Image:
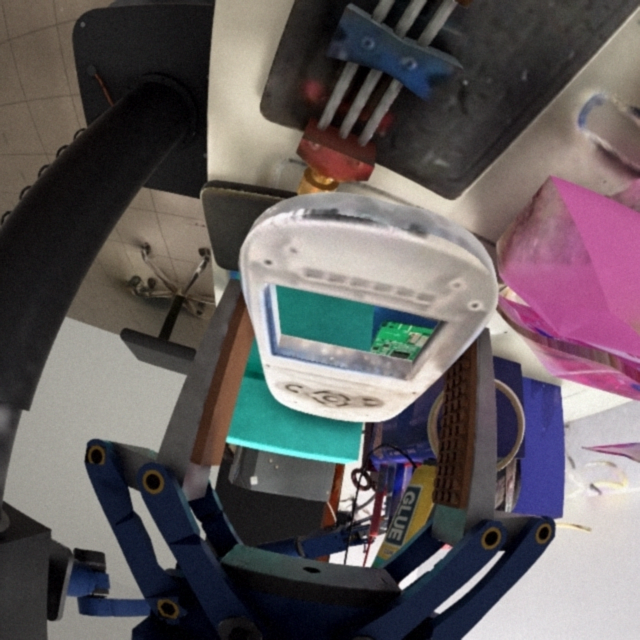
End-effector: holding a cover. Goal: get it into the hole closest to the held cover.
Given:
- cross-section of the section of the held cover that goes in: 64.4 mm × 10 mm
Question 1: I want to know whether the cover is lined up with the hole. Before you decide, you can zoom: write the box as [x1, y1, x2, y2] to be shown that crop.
[180, 130, 550, 500]
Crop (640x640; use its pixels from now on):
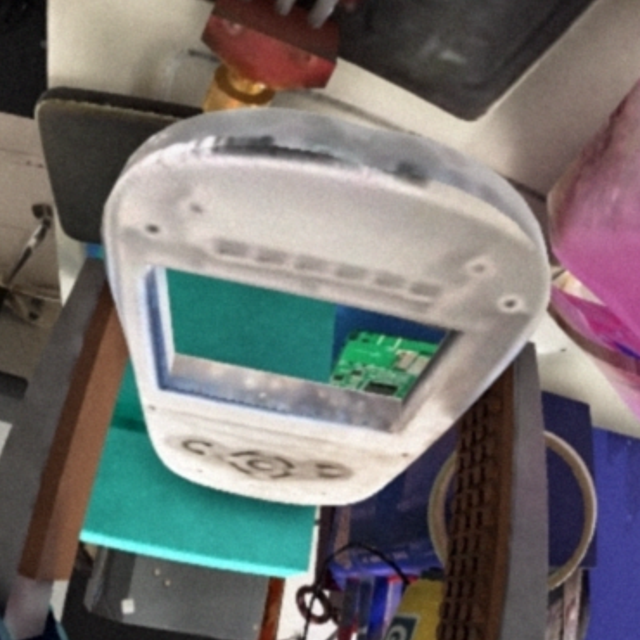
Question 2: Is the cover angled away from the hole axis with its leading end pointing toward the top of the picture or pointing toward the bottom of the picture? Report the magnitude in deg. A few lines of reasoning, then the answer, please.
Leading end at (261, 485)
50 mm back along its center line: (282, 423)
If it were straight, that would be at (285, 443)
The difference has a component of 20.1 px toward the top of the picture
At about 4.09 px/mm, that's 20.1 / 4.09 = 4.9 mm
Its back end leans asin(4.9 / 50) = 6° that way, so its leading end points toward the bottom of the picture
Answer: 6° down
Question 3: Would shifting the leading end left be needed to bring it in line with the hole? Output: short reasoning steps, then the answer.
Leading end at (261, 485), hole at (181, 421)
Gap along the axis ≈ 4.1 mm
Pushed straight in, it lands at (260, 488)
Its miss has a component of 79.5 px right
Scale that way ≈ 3.05 px/mm
Offset = 79.5 / 3.05 = 26.1 mm
Answer: Yes
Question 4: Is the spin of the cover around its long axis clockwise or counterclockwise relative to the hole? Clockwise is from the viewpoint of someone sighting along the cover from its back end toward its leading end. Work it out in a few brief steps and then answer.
Across its leading end, its midline runs from (222, 478) to (301, 492)
Matched to the hole, that would run from (221, 479) to (301, 491)
So it's rolled about 2° clockwise
Answer: Clockwise
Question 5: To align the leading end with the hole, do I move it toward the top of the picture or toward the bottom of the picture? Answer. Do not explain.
Up
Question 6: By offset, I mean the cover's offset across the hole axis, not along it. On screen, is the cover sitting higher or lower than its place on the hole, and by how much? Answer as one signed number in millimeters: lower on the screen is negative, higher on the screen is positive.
-22.0 mm
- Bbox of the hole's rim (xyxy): [80, 385, 283, 457]
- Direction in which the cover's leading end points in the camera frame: [-0.07, 0.55, 0.83]
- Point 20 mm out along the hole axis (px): (180, 401)
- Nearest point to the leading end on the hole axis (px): (181, 417)
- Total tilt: 6°
